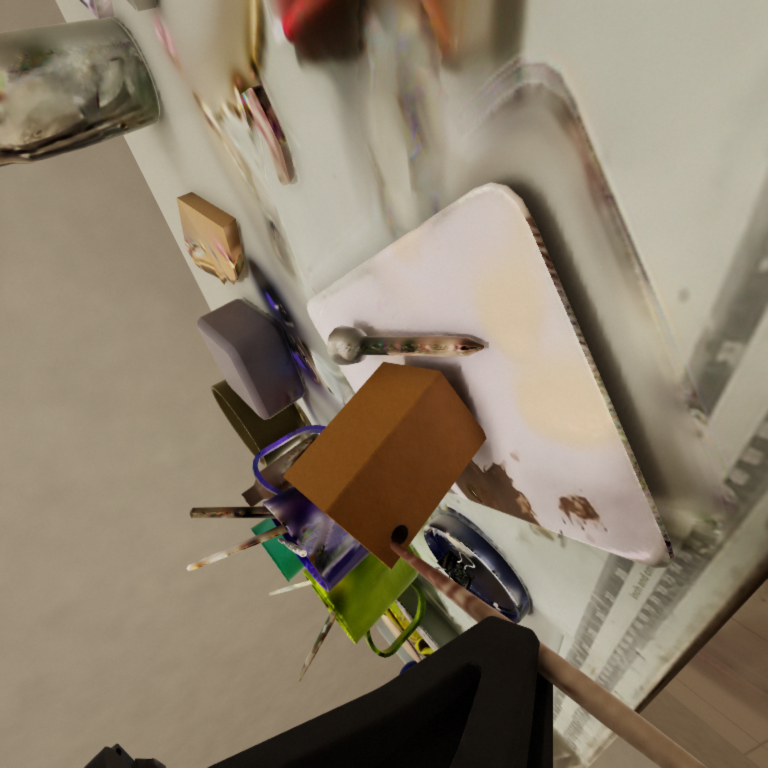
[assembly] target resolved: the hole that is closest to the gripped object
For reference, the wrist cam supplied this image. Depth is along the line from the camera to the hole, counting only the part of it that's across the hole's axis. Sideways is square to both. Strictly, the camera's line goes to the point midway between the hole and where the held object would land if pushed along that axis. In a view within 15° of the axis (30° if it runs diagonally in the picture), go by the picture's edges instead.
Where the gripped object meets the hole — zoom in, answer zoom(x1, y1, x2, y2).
zoom(340, 500, 440, 600)
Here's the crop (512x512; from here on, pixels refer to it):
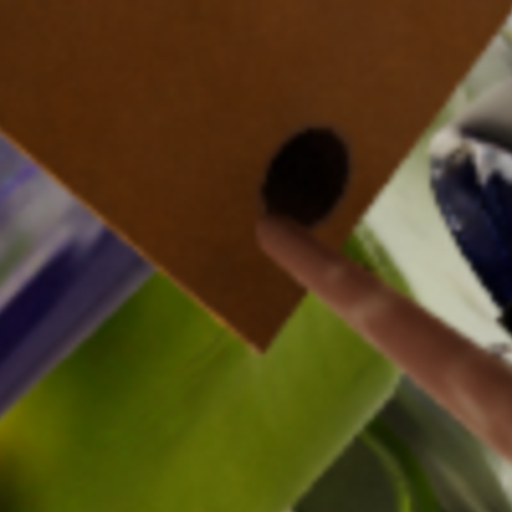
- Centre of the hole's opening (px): (306, 179)
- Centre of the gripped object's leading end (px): (264, 225)
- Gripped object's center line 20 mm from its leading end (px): (384, 317)
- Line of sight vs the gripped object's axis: 32°
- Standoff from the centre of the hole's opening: 0.2 cm
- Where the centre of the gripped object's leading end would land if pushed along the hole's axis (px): (254, 217)
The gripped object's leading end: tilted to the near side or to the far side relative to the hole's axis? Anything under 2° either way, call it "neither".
Far side
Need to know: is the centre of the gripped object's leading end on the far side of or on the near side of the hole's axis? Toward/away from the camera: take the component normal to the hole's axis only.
Near side
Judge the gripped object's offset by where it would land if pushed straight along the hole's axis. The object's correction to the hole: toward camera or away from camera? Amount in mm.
Away from camera, 2 mm.
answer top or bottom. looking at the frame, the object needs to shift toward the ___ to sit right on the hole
top
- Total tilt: 12°
